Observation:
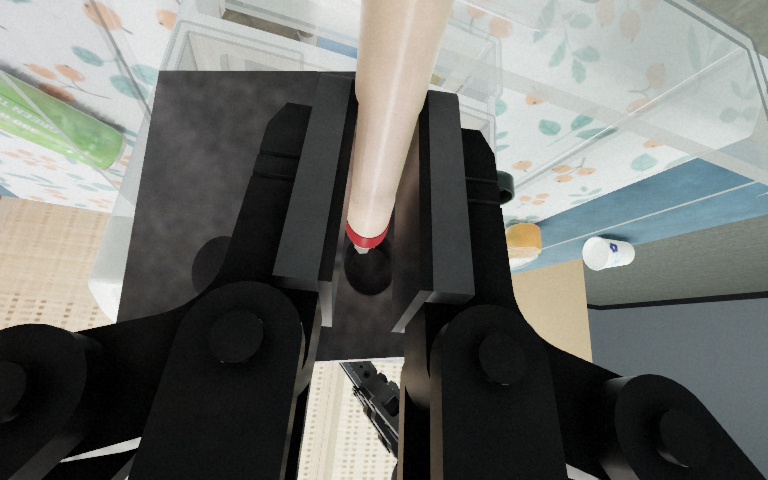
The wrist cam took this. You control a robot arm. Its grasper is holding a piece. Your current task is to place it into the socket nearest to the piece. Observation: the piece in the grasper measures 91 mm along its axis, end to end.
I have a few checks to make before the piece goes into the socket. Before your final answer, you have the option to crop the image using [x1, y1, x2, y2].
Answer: [240, 70, 520, 350]
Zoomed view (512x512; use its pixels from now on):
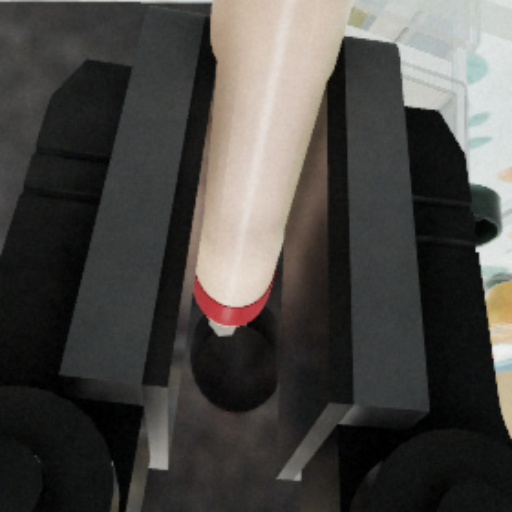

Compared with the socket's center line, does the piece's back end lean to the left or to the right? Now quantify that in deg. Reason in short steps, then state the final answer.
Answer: Leading end at (224, 318)
50 mm back along its center line: (268, 79)
If it were straight, that would be at (224, 158)
The difference has a component of 43.1 px to the right
At about 11.13 px/mm, that's 43.1 / 11.13 = 3.9 mm
Its back end leans asin(3.9 / 50) = 4° that way, so its leading end points to the left
So: Right, 4°

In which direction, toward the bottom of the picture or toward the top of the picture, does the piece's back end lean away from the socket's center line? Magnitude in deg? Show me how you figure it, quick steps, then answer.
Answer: Leading end at (224, 318)
50 mm back along its center line: (268, 79)
If it were straight, that would be at (224, 158)
The difference has a component of 86.5 px toward the top of the picture
At about 9.66 px/mm, that's 86.5 / 9.66 = 9.0 mm
Its back end leans asin(9.0 / 50) = 10° that way, so its leading end points toward the bottom of the picture
So: Up, 10°

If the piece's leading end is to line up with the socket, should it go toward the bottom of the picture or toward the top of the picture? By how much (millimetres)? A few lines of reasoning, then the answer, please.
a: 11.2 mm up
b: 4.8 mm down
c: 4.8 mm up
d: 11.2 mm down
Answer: Leading end at (224, 318), socket at (238, 352)
Gap along the axis ≈ 3.6 mm
Pushed straight in, it lands at (224, 324)
Its miss has a component of 28.1 px toward the top of the picture
Scale that way ≈ 5.8 px/mm
Offset = 28.1 / 5.8 = 4.8 mm
So: b
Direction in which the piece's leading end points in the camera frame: [-0.13, 0.45, 0.88]
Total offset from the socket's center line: 5.4 mm
